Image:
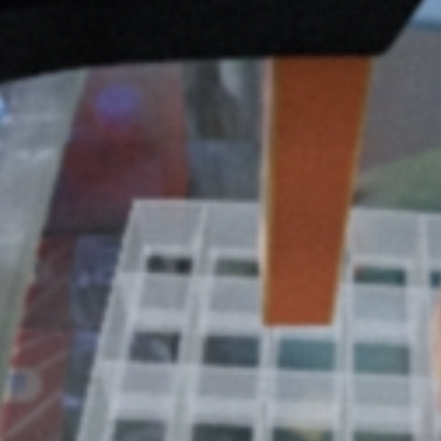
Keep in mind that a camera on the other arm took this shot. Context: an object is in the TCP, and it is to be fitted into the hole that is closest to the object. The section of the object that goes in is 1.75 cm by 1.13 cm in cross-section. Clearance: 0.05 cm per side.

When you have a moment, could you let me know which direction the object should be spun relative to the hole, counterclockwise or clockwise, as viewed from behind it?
Clockwise

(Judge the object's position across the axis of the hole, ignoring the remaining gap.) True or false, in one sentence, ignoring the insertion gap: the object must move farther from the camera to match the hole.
False, it must not move farther from the camera.

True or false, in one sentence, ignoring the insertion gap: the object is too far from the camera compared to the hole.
True, it is too far from the camera.

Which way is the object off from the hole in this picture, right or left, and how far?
Left, 2.8 mm
